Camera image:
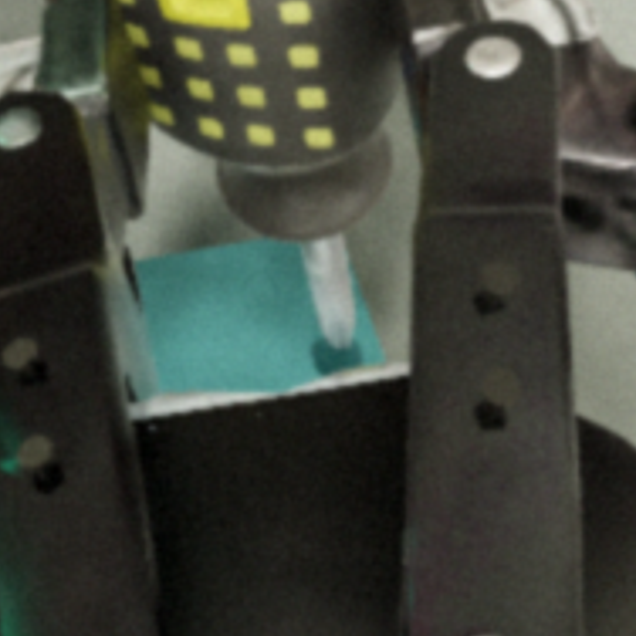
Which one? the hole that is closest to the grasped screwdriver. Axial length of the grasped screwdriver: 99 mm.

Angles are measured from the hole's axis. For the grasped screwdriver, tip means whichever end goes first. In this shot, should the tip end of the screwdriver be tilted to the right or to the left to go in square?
It should be tilted to the left.
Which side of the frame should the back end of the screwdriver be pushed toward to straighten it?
Right
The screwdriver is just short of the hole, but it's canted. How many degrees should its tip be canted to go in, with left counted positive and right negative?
+11°
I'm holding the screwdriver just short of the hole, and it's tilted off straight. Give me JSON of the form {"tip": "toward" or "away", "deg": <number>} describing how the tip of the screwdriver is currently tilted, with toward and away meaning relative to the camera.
{"tip": "away", "deg": 3}
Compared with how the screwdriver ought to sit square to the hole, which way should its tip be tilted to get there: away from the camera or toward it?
Toward it
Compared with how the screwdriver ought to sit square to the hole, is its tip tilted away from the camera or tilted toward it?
Away from the camera
